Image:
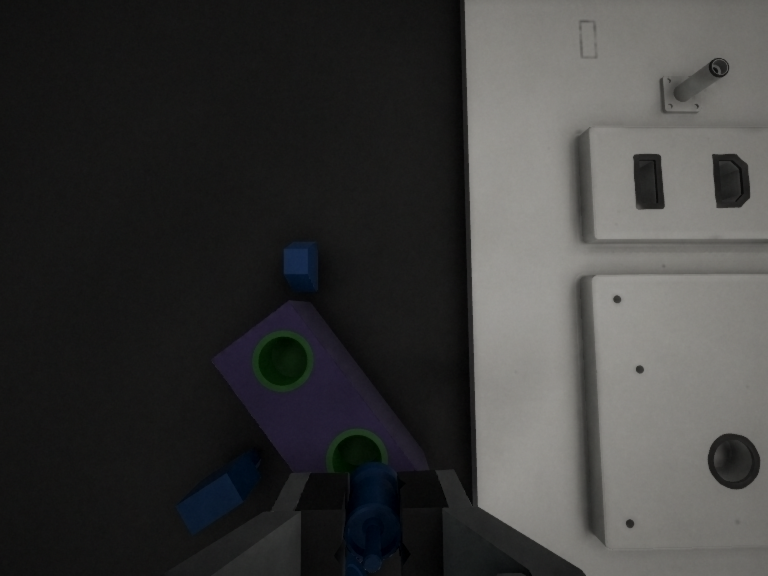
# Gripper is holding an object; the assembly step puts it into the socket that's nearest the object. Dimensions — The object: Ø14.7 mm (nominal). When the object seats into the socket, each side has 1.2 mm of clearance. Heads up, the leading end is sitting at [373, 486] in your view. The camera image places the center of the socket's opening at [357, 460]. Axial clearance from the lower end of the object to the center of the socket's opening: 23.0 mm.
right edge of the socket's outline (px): [381, 462]
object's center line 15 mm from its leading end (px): [372, 533]
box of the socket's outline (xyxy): [332, 434, 381, 485]
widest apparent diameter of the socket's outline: 51 px
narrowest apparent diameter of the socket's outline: 49 px
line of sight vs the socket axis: 26°
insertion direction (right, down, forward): [-0.02, 0.06, 1.00]
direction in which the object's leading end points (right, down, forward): [-0.02, -0.03, 1.00]
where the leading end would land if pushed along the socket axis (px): [374, 447]
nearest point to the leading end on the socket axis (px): [351, 503]
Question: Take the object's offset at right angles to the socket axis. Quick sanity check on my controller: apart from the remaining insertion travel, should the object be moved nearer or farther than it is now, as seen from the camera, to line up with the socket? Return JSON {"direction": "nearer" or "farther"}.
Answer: {"direction": "farther"}
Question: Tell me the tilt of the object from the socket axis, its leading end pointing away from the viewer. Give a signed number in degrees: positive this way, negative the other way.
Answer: -6
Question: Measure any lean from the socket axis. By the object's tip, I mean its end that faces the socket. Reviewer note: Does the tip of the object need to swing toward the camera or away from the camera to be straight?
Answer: The tip needs to swing 6° away from the camera.
